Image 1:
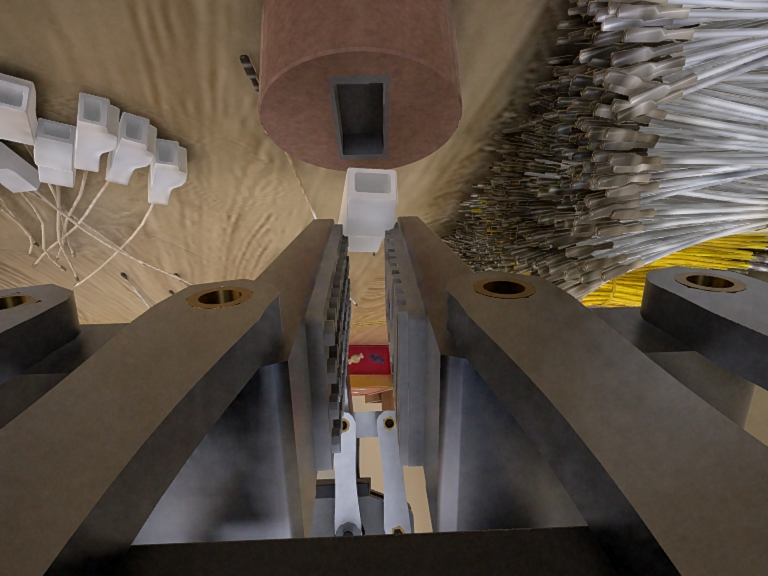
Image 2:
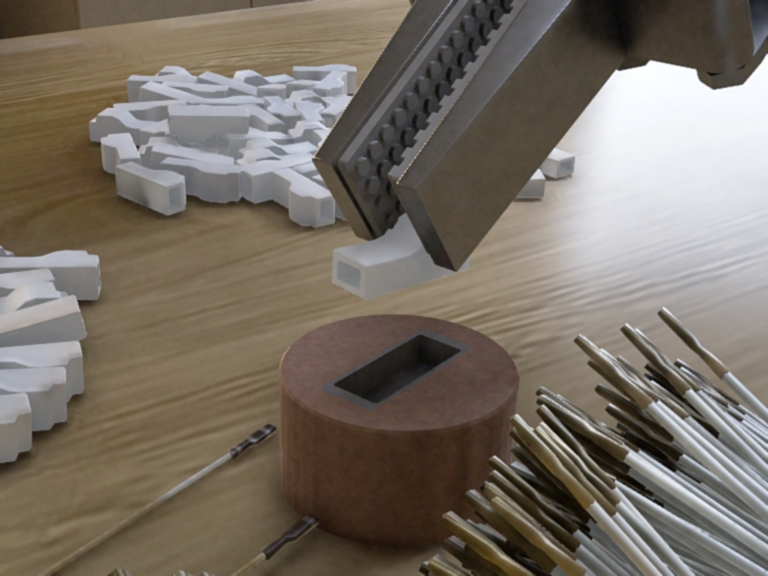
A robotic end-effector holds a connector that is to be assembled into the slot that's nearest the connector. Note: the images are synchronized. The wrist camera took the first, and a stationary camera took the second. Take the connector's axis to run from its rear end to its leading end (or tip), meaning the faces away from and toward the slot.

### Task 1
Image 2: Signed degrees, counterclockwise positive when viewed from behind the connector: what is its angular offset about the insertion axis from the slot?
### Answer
-9.0

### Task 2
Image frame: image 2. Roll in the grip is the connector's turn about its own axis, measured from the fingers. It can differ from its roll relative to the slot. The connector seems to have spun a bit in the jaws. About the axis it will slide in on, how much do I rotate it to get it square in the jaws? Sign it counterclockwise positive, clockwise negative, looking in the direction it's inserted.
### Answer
8.5°

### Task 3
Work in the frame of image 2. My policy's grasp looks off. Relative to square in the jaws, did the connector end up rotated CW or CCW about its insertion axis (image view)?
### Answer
CW

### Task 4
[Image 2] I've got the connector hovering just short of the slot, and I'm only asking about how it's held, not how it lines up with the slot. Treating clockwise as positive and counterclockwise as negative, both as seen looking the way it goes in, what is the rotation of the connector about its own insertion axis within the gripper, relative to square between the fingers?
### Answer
8.5°

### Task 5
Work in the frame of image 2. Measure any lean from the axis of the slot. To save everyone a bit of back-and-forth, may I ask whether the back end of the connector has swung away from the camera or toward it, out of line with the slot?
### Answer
Away

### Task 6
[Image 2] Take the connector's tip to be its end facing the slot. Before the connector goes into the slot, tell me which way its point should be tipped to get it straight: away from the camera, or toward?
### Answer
Away

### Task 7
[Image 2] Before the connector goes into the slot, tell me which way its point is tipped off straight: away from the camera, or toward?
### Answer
Toward

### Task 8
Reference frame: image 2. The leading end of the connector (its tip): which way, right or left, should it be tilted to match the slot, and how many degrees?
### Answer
Right, 2.1°

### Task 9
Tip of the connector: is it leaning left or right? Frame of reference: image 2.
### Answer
Left.
